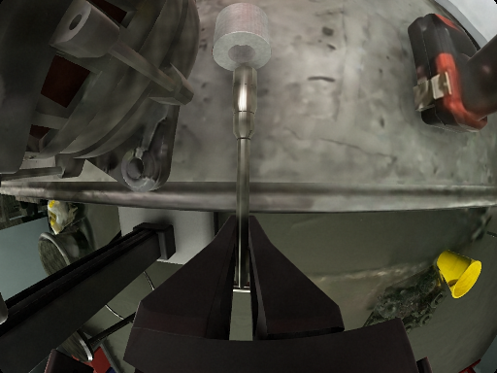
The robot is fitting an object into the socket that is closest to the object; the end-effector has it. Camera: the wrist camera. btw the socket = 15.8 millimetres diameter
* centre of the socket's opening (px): [241, 53]

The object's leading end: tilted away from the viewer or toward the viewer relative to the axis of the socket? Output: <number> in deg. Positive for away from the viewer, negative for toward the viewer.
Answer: -8
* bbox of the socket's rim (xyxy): [227, 44, 255, 62]
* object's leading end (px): [245, 71]
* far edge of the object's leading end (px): [245, 77]

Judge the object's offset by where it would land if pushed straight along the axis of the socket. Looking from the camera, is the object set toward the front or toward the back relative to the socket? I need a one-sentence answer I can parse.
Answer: It is set toward the back.
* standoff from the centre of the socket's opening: 2 mm
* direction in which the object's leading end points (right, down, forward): [0.01, -1.00, 0.03]
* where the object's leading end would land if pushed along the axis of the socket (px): [245, 69]
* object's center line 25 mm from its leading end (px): [244, 106]

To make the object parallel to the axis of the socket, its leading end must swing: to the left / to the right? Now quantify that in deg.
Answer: 1° left
